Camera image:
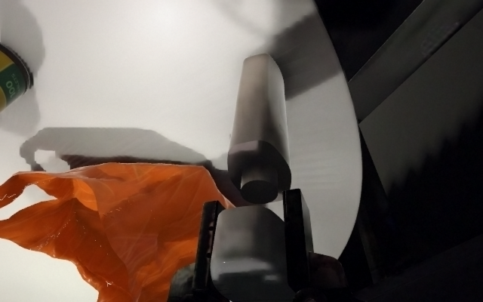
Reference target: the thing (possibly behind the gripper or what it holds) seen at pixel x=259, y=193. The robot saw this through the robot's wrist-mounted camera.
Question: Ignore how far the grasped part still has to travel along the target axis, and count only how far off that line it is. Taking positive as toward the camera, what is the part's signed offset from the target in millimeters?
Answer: -1.6 mm
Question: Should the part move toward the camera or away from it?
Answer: toward
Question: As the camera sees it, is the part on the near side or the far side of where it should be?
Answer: the far side
